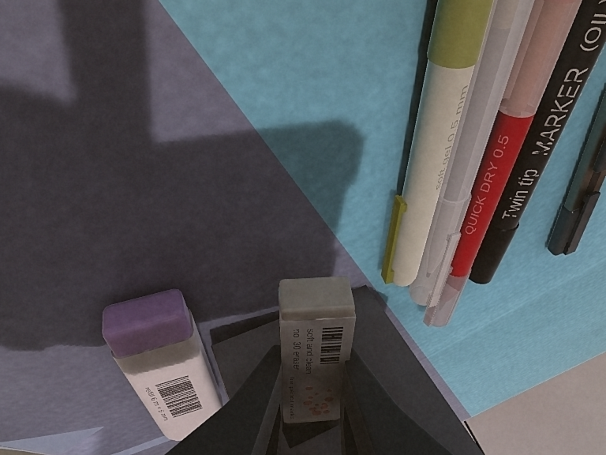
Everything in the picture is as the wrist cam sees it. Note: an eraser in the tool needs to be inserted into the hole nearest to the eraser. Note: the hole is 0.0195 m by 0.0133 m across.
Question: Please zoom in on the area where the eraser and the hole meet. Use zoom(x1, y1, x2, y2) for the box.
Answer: zoom(150, 245, 360, 455)
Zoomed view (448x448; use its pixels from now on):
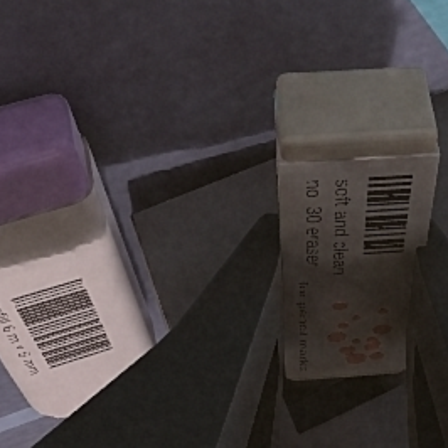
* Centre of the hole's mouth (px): (341, 360)
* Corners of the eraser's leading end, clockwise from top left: (284, 316), (394, 309), (404, 374), (287, 383)
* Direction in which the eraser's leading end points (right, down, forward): [-0.01, 0.76, 0.65]
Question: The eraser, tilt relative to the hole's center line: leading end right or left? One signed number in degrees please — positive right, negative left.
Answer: 0
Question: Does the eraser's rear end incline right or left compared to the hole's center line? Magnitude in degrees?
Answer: 0 degrees
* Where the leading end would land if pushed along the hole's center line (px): (342, 371)
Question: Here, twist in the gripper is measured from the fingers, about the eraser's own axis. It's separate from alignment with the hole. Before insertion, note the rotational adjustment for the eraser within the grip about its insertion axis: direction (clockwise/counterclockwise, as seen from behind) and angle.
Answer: Clockwise, 6°
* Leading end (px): (343, 345)
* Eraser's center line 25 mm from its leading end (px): (348, 244)
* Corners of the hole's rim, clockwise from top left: (262, 347), (379, 293), (421, 374), (298, 435)
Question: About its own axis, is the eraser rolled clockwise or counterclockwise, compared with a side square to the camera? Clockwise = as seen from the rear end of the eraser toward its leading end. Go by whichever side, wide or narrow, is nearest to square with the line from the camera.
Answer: Counterclockwise
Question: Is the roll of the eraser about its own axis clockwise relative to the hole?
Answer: Yes
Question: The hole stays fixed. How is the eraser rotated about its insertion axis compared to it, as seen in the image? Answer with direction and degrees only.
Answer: clockwise 20 degrees
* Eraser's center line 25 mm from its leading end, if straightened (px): (345, 262)
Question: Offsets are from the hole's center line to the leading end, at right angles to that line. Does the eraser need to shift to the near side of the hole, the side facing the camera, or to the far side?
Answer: far
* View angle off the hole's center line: 20 degrees
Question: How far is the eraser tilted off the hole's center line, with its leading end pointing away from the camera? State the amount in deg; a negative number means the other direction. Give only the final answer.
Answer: -5
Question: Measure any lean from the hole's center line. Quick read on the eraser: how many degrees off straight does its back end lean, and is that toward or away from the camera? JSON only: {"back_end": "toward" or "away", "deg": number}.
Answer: {"back_end": "away", "deg": 5}
